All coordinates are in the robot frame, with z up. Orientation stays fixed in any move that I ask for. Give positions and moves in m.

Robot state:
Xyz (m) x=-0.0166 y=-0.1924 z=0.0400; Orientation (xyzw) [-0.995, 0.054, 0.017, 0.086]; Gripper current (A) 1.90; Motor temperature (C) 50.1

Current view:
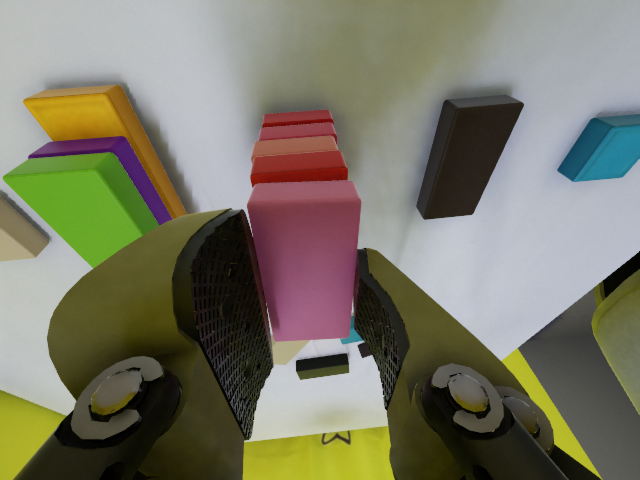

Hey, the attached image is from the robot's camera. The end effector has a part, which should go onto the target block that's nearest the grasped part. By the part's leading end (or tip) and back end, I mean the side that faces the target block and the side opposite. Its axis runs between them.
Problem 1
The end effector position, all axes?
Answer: x=-0.0166 y=-0.1924 z=0.0400

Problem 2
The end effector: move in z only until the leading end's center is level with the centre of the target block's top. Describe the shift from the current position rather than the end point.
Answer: x=0.0000 y=0.0000 z=-0.0077
